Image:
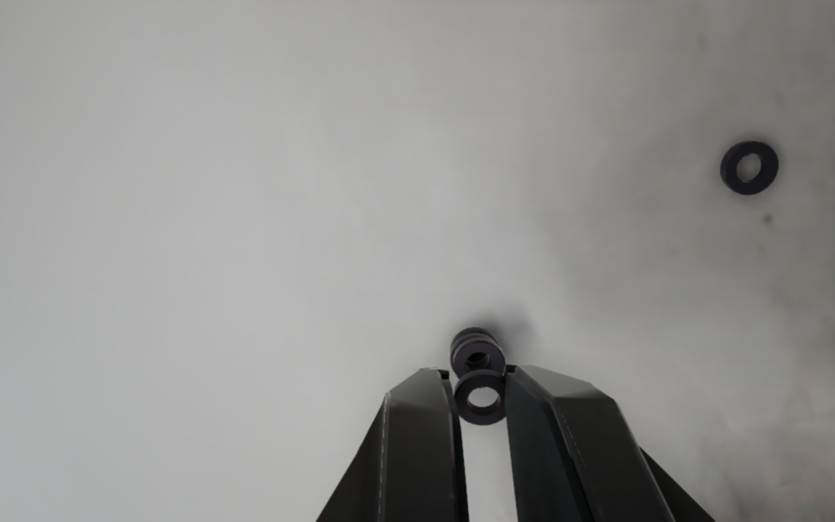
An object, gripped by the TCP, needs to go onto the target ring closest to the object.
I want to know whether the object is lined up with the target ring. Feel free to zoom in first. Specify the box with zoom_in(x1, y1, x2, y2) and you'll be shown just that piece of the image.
zoom_in(370, 300, 520, 450)
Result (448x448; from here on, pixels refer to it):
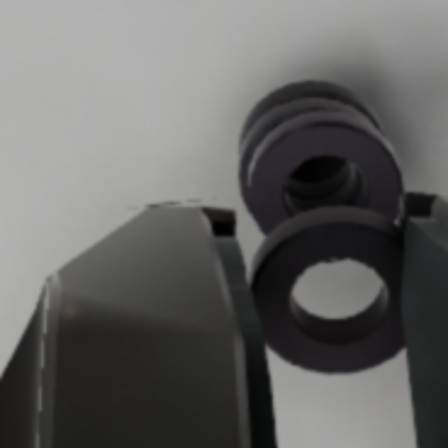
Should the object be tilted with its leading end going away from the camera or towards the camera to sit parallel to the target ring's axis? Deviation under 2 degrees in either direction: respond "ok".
away
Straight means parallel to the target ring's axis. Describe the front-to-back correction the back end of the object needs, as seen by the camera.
Leaning toward the camera
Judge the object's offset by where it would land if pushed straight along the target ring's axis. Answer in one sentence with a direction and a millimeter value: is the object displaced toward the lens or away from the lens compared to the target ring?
It is displaced 2.5 mm toward the lens.
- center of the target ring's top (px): (326, 195)
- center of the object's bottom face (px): (335, 279)
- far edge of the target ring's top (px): (338, 264)
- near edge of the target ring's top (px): (314, 123)
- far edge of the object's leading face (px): (348, 352)
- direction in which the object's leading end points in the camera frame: [0.01, -0.37, 0.93]
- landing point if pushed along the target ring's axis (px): (315, 159)
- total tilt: 5 degrees
